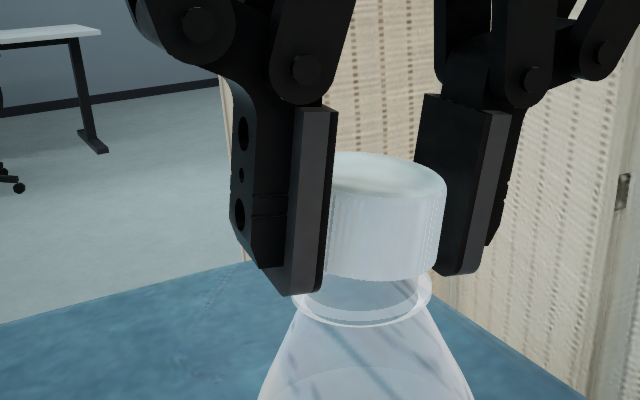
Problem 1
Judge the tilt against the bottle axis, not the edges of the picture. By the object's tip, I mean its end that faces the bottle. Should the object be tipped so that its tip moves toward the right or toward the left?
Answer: Its tip should move toward the right.
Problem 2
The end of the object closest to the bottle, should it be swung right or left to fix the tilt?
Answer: It should be swung right.
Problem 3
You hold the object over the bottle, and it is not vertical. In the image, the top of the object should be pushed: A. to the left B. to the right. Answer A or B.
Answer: A
